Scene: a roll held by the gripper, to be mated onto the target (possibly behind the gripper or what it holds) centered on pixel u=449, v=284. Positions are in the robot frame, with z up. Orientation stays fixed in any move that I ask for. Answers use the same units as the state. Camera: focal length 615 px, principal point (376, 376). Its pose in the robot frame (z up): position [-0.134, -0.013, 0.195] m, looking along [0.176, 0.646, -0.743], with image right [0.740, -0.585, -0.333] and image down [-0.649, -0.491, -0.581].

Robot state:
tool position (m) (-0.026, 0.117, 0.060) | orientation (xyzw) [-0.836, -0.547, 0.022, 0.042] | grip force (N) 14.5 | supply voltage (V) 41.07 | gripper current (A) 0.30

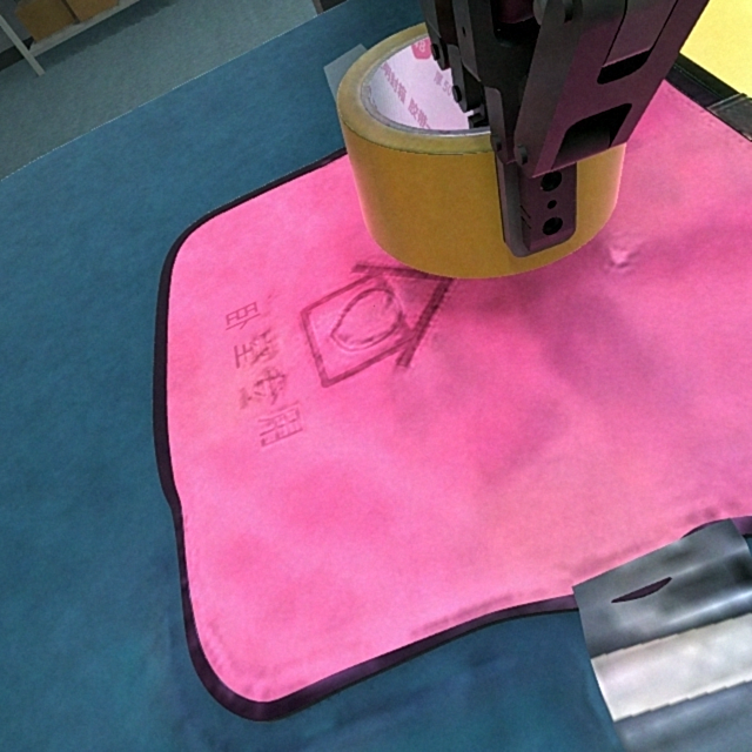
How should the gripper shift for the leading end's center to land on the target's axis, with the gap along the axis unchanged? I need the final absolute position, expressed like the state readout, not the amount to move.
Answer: (-0.049, 0.125, 0.060)
